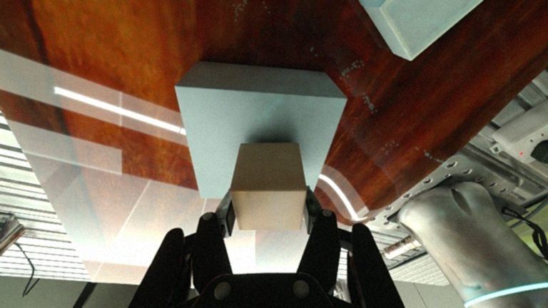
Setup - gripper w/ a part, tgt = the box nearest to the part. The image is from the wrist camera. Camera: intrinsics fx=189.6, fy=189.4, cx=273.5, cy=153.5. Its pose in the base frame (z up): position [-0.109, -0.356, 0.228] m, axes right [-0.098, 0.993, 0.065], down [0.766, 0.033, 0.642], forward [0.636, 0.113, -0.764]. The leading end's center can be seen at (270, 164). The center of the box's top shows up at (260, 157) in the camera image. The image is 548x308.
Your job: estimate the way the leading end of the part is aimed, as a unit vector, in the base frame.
[0.01, 0.06, -1.00]
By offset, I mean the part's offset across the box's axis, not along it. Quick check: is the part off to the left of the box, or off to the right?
It's off to the right.
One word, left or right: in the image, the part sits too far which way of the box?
right
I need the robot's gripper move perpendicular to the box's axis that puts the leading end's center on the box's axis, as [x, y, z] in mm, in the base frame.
[-1.4, -9.8, 0.0]
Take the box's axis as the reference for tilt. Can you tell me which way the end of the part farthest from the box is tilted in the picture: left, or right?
Left
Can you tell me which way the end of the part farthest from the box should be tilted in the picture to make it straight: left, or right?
Right
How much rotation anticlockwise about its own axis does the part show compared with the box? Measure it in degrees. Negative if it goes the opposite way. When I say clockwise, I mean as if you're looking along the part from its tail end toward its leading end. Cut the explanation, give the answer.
6.1
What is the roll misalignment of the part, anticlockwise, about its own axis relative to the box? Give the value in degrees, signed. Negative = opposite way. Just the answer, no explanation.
6.1
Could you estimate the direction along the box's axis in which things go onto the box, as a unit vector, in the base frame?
[0.00, 0.00, -1.00]
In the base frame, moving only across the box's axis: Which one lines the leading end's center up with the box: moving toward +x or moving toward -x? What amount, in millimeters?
-x, 1 mm
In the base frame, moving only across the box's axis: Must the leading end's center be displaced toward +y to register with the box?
no
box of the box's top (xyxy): [173, 85, 348, 199]
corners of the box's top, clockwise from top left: (173, 85), (348, 97), (311, 199), (200, 198)
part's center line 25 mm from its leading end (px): (269, 181)
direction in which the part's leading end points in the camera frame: [0.00, -0.63, 0.78]
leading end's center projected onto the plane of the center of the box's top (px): (269, 158)
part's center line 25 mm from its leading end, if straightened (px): (271, 182)
